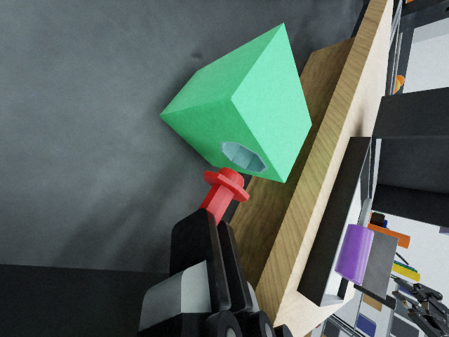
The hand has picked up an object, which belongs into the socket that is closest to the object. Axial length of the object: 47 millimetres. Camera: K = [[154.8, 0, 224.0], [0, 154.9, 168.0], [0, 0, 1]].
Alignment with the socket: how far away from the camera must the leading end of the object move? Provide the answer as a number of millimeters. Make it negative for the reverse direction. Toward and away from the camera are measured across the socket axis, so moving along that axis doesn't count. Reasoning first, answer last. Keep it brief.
Leading end at (232, 174), socket at (242, 158)
Gap along the axis ≈ 13.5 mm
Pushed straight in, it lands at (243, 156)
Its miss has a component of 1.7 px nearer to the camera
Scale that way ≈ 0.62 px/mm
Offset = 1.7 / 0.62 = 2.7 mm
Answer: +2.7

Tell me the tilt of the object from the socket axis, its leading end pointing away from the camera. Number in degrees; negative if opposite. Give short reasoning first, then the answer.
If it were straight, the object would be seen about 74° from end-on
It's seen about 71° from end-on
Its back end leans 74 - 71 = 3° nearer to the camera, so its leading end points further from the camera
Answer: +3

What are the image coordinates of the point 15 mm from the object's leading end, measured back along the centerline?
(220, 195)

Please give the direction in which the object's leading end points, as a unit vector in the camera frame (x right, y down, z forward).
[0.49, -0.80, 0.34]
